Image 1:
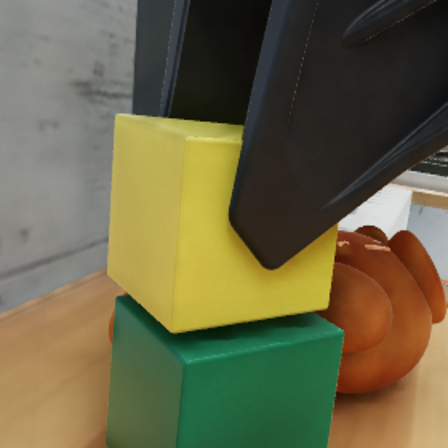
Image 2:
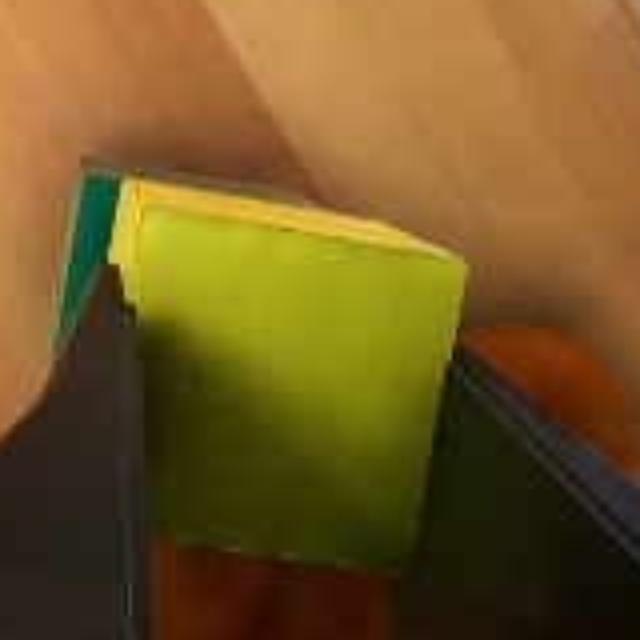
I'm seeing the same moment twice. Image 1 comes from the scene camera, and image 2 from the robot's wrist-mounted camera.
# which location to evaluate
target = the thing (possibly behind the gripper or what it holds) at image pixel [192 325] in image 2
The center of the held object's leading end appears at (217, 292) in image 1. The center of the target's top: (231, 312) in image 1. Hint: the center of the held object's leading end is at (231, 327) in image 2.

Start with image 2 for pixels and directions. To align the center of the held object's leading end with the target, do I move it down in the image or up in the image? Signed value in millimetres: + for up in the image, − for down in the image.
0
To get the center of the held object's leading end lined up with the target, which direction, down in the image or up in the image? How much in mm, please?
0 mm
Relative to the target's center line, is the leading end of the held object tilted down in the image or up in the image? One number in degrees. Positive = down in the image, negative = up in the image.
+1
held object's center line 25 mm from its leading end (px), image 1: (229, 154)
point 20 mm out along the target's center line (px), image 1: (243, 202)
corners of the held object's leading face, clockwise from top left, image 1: (105, 275), (248, 263), (329, 310), (171, 335)
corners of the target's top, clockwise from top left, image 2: (83, 172), (343, 215), (299, 475), (38, 438)
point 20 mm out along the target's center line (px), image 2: (215, 369)
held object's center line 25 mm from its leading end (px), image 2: (272, 382)
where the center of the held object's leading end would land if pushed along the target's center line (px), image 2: (228, 322)
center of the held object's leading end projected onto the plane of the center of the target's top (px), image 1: (216, 306)
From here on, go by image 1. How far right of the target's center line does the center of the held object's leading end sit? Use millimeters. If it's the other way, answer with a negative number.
-3
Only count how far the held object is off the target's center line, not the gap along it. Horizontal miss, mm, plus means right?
-3 mm
